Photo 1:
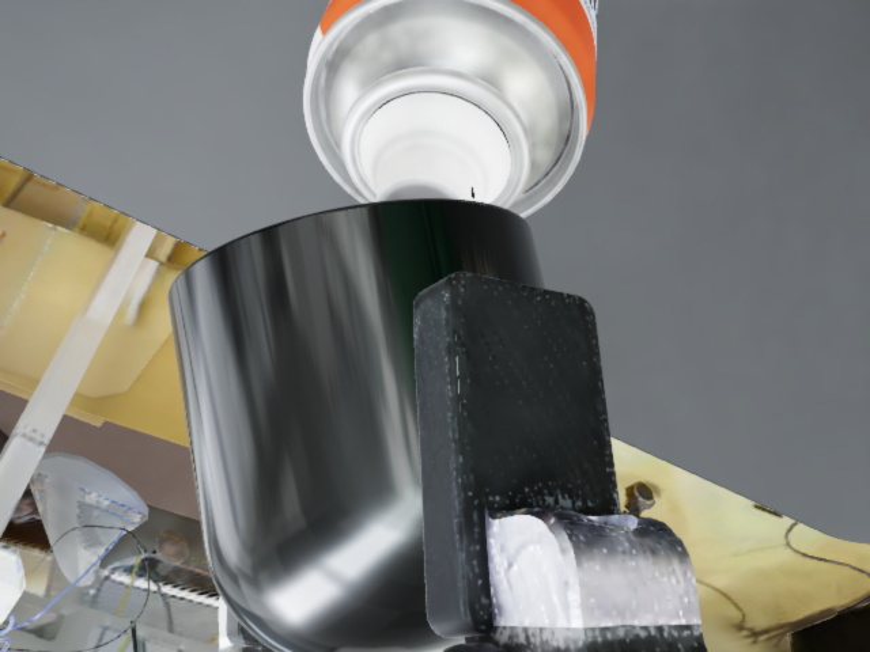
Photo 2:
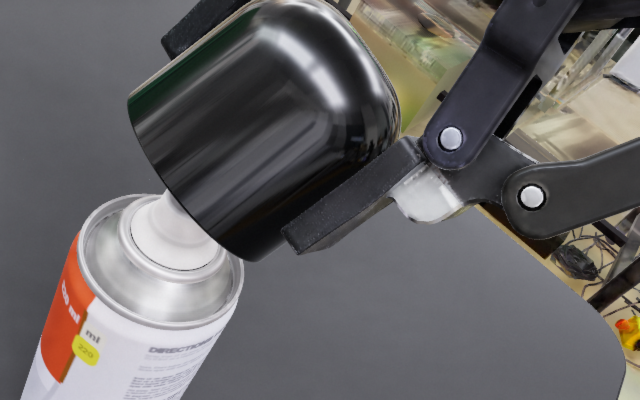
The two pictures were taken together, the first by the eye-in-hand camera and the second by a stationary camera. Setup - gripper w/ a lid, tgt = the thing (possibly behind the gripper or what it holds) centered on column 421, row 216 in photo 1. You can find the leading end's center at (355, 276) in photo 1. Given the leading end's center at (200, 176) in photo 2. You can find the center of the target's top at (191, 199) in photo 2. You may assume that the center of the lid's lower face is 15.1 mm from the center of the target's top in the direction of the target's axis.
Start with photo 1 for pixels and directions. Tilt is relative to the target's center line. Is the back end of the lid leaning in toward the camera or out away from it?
away
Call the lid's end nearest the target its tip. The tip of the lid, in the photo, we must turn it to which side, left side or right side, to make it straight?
right
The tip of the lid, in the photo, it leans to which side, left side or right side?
left
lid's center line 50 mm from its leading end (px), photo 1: (425, 630)
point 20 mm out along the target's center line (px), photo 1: (400, 308)
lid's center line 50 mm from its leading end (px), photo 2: (361, 56)
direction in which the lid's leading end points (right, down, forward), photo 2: [-0.81, 0.57, 0.16]
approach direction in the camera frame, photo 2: [-0.44, 0.68, 0.59]
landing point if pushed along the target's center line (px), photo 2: (182, 215)
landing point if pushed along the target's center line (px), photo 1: (375, 209)
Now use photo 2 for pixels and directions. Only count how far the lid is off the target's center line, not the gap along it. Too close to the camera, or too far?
Too close.
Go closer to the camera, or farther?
Farther.
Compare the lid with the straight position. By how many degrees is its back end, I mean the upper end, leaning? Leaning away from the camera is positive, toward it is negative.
+22°
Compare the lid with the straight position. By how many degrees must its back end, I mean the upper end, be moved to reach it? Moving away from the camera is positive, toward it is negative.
-22°
